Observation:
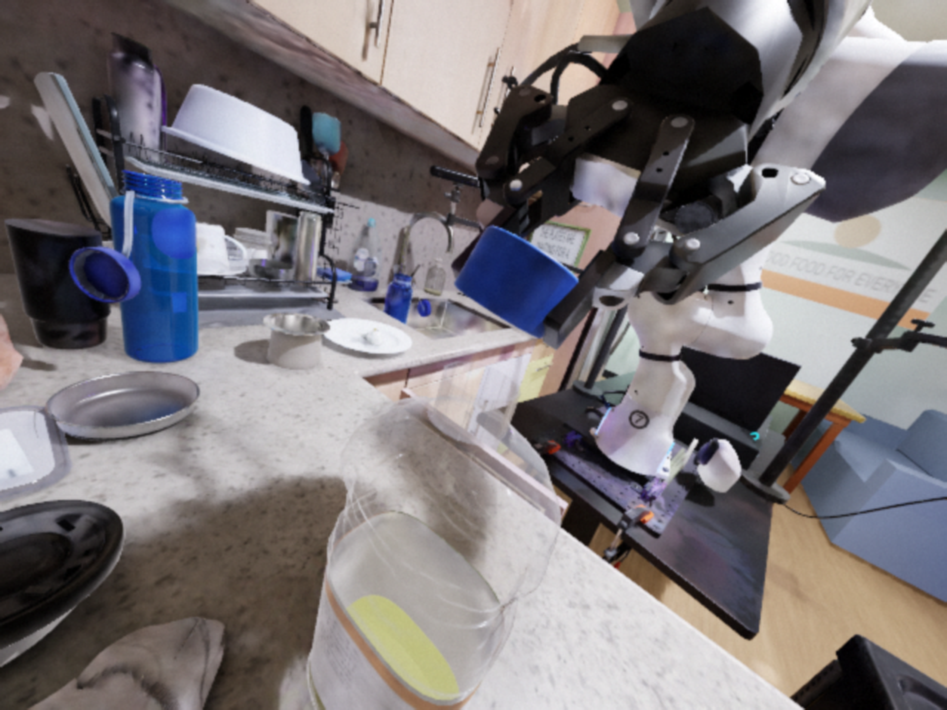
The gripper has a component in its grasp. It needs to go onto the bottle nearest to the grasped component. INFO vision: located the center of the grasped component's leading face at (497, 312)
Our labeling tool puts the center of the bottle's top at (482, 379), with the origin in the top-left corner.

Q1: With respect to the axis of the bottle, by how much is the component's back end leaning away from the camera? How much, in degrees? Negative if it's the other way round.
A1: 8

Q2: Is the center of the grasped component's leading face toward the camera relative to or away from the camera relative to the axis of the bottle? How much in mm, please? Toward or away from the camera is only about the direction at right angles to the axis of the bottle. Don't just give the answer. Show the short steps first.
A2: Lower end at (497, 312), bottle at (482, 379)
Gap along the axis ≈ 31.7 mm
Pushed straight on, it lands at (476, 379)
Its miss has a component of 2.1 px toward the camera
Scale that way ≈ 0.92 px/mm
Offset = 2.1 / 0.92 = 2.3 mm
So: 2.3 mm toward

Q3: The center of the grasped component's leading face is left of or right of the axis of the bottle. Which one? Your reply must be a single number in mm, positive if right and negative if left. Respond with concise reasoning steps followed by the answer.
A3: Lower end at (497, 312), bottle at (482, 379)
Gap along the axis ≈ 31.7 mm
Pushed straight on, it lands at (476, 379)
Its miss has a component of 5.3 px left
Scale that way ≈ 2.25 px/mm
Offset = 5.3 / 2.25 = 2.4 mm
So: -2.4

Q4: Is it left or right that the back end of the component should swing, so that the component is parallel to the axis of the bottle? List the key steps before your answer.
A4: Lower end at (497, 312)
20 mm back along its center line: (524, 268)
If it were straight, that would be at (512, 263)
The difference has a component of 13.0 px right
At about 2.56 px/mm, that's 13.0 / 2.56 = 5.1 mm
Its back end leans asin(5.1 / 20) = 15° that way, so its lower end points left
So: Left
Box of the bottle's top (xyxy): [443, 361, 520, 401]
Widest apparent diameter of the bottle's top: 80 px
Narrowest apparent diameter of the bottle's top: 33 px
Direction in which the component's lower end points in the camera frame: [-0.52, 0.83, 0.21]
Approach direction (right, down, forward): [-0.27, 0.90, 0.34]
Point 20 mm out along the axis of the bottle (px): (494, 338)
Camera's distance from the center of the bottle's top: 14.6 cm
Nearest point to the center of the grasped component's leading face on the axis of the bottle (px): (503, 312)
